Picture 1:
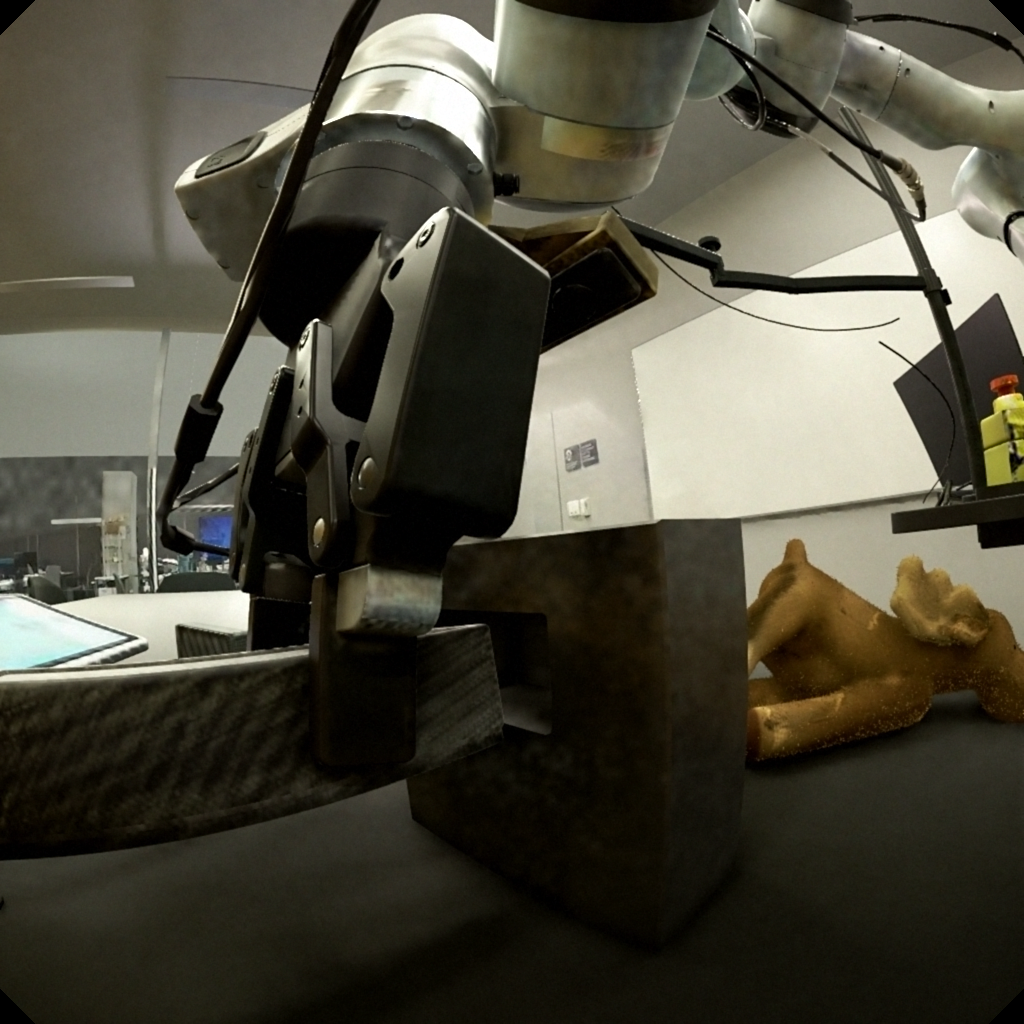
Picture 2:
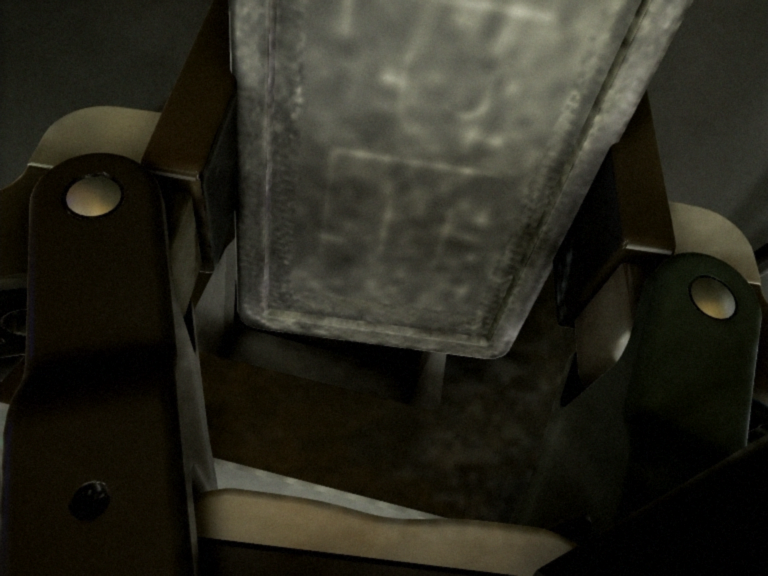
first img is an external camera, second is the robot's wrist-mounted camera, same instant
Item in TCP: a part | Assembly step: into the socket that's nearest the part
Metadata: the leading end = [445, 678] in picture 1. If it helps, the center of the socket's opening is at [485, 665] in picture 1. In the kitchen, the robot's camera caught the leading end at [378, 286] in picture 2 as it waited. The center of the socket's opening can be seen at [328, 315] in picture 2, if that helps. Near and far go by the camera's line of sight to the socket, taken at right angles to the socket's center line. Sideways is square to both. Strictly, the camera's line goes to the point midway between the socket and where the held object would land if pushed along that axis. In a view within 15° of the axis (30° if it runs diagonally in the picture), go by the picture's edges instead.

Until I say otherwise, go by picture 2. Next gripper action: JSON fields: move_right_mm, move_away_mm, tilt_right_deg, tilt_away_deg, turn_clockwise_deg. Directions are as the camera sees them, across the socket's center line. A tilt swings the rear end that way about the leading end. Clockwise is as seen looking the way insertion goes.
{"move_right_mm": -8.3, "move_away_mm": -3.4, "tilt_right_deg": 3, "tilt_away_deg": 0, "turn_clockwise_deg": 6}
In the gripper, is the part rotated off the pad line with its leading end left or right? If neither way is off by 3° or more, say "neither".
neither
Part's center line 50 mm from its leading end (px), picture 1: [284, 715]
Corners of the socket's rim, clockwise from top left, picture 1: [432, 606], [546, 613], [554, 737], [440, 702]
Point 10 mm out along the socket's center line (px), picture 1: [458, 672]
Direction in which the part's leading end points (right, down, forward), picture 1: [0.69, 0.01, 0.72]
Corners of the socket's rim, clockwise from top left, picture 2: [234, 230], [454, 291], [439, 415], [176, 345]
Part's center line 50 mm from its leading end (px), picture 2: [431, 52]
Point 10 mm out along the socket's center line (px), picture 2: [336, 284]
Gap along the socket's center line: 8.9 mm
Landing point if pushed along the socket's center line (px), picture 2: [369, 314]
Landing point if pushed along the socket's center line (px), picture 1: [469, 672]
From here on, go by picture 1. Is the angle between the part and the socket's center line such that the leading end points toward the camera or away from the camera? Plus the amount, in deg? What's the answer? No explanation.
Away, 3.1°
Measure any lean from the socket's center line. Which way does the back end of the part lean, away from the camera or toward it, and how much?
Toward the camera, 3.1 degrees.
